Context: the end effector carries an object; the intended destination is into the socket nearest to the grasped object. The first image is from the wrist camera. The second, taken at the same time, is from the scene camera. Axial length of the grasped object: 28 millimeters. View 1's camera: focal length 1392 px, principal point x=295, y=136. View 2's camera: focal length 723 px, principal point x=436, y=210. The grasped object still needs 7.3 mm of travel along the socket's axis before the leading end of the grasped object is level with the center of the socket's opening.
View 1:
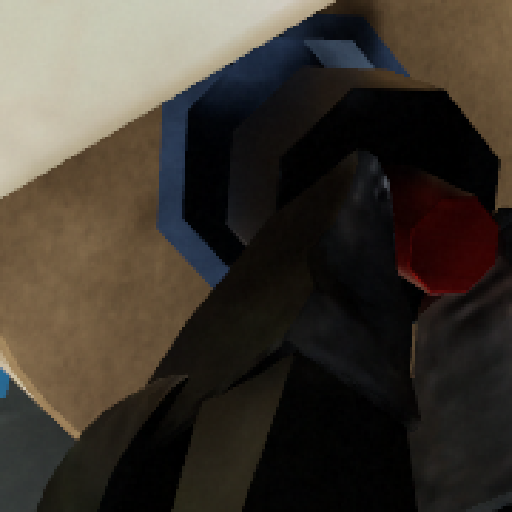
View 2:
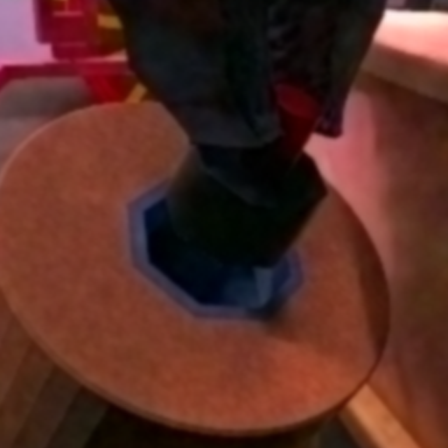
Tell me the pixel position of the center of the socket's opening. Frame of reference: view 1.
x=300, y=163

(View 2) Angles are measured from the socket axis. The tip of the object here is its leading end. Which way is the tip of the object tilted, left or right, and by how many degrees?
Right, 3.3 degrees

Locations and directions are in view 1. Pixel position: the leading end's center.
x=333, y=177

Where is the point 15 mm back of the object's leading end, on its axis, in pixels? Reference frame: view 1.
x=392, y=210

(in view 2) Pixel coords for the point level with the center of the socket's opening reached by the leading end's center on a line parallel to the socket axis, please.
x=216, y=243

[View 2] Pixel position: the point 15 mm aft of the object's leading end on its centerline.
x=264, y=160

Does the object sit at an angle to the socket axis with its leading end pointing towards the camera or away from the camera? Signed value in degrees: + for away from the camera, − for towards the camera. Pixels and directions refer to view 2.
-6.3

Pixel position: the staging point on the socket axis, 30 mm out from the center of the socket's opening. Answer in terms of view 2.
x=289, y=139

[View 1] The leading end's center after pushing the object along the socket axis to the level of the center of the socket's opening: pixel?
x=303, y=168

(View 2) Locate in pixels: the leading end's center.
x=232, y=220

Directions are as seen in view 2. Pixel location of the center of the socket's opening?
x=220, y=244

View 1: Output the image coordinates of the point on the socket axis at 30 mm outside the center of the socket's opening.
x=445, y=205
